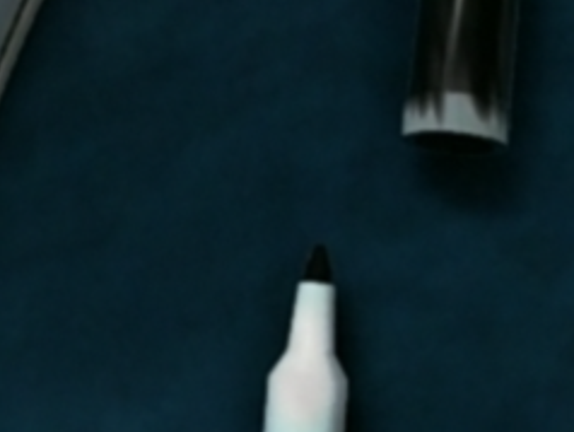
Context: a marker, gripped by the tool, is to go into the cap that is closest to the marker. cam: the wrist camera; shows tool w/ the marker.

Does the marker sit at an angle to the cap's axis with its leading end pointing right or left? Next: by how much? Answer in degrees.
0°
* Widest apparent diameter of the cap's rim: 84 px
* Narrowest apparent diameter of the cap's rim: 18 px
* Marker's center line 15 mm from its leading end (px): (311, 344)
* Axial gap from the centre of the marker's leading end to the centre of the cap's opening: 18 mm
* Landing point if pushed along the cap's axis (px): (332, 131)
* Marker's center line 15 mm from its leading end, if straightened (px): (311, 344)
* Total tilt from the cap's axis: 1°
